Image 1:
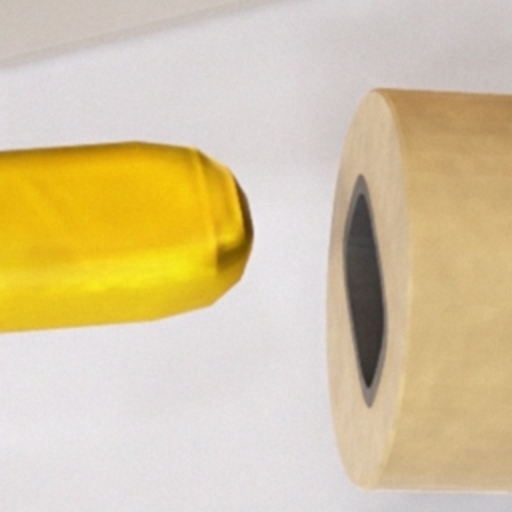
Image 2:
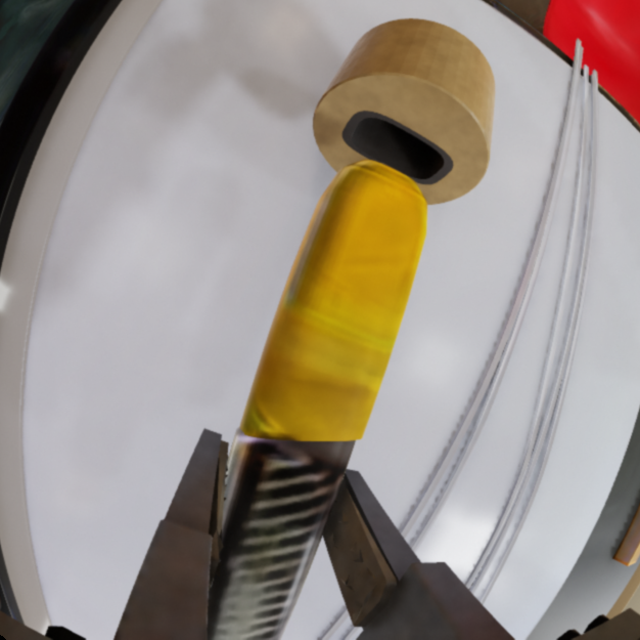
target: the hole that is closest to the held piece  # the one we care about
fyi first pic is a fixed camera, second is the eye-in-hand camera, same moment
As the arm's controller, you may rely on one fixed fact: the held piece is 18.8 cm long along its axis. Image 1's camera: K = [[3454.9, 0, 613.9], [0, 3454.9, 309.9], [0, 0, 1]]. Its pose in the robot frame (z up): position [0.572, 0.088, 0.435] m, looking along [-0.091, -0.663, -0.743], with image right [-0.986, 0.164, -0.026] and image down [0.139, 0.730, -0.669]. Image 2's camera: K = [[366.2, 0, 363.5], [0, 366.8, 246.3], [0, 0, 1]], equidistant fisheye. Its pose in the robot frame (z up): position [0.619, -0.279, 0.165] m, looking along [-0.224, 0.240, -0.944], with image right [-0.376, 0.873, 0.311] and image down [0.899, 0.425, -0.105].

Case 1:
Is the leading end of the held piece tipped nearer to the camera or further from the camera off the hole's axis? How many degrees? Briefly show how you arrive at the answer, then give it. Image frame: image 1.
Leading end at [250, 221]
30 mm back along its center line: [39, 239]
If it were straight, that would be at [40, 213]
The difference has a component of 1.4 px further from the camera
At about 0.8 px/mm, that's 1.4 / 0.8 = 1.7 mm
Its back end leans asin(1.7 / 30) = 3° that way, so its leading end points nearer to the camera
=> 3° nearer
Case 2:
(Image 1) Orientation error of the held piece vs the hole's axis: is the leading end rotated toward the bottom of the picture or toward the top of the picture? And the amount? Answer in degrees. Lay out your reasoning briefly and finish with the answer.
Leading end at [250, 221]
30 mm back along its center line: [39, 239]
If it were straight, that would be at [40, 213]
The difference has a component of 25.9 px toward the bottom of the picture
At about 7.07 px/mm, that's 25.9 / 7.07 = 3.7 mm
Its back end leans asin(3.7 / 30) = 7° that way, so its leading end points toward the top of the picture
=> 7° up
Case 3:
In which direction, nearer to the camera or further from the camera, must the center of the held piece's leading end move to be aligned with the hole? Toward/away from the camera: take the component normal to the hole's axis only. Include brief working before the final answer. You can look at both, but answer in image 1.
Image 1: leading end at [250, 221], hole at [364, 289]
Image 2: leading end at [388, 170], hole at [397, 150]
Let g be the gap along the axis, d the offset away from image 1's camera, and s the offset downward in image 1
s ≈ -9.2 mm
In image 1 it looks 16.7 mm out along the axis: 0.98 g + 0.2 d = 16.7
In image 2 it looks -0.4 mm across the axis (right is positive): -0.87 d + 0.5 s = -0.4
Solving: g = 18.0 mm, d = -4.8 mm
=> Further
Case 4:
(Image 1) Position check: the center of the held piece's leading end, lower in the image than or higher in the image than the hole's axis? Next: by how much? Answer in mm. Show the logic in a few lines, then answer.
Leading end at [250, 221], hole at [364, 289]
Gap along the axis ≈ 18.0 mm
Pushed straight in, it lands at [373, 226]
Its miss has a component of 63.0 px toward the top of the picture
Scale that way ≈ 6.86 px/mm
Offset = 63.0 / 6.86 = 9.2 mm
=> 9.2 mm higher
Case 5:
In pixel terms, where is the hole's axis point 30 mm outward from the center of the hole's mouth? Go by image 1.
[160, 282]
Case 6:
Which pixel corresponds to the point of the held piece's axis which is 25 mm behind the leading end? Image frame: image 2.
[361, 254]
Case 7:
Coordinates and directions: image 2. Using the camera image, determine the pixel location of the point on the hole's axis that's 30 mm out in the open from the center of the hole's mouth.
[372, 225]
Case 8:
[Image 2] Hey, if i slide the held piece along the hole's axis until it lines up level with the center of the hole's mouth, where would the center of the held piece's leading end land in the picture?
[403, 127]
